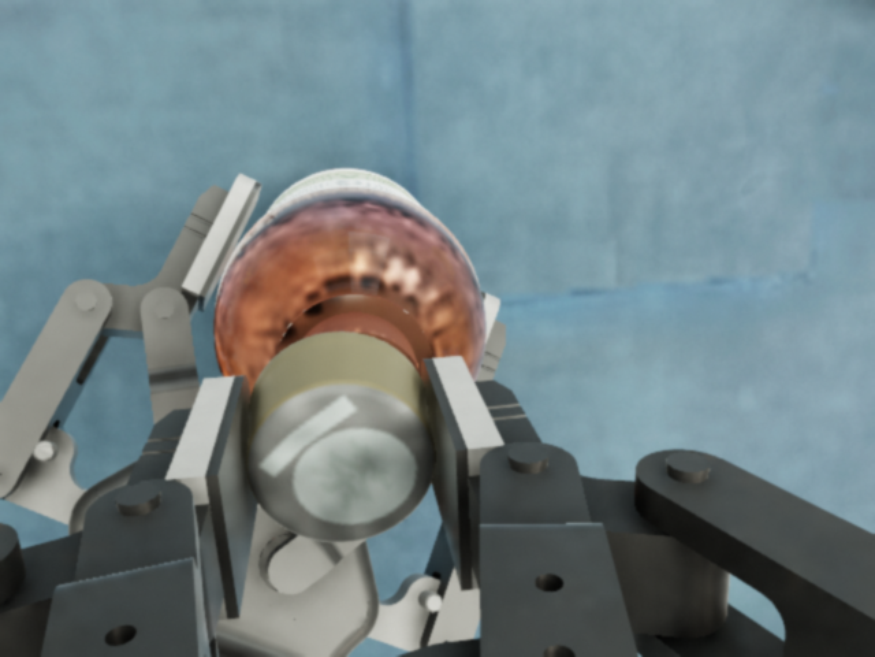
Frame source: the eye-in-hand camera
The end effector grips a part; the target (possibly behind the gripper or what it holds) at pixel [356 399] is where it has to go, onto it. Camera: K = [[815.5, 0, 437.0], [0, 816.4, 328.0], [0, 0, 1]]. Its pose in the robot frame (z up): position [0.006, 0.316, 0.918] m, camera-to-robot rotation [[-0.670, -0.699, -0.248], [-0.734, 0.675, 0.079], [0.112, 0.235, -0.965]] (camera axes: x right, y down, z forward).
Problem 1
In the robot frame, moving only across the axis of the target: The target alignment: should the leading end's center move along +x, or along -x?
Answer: -x
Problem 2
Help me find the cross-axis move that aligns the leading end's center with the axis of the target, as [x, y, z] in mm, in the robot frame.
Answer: [-1.9, -2.4, 0.0]
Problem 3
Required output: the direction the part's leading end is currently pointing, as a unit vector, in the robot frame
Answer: [0.13, -0.10, -0.99]
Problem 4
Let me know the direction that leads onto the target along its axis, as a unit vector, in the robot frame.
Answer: [0.00, 0.00, -1.00]
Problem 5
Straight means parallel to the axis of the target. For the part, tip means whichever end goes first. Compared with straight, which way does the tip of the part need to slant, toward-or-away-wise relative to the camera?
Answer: Away from the camera
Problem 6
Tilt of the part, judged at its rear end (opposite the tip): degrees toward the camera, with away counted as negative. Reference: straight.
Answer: -10°
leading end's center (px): (339, 412)
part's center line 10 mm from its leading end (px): (341, 442)
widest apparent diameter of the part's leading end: 179 px
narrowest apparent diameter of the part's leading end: 155 px
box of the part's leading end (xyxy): [249, 330, 427, 487]
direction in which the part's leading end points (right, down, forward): [-0.13, -0.39, 0.91]
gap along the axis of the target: 5.9 mm
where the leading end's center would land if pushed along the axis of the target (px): (339, 401)
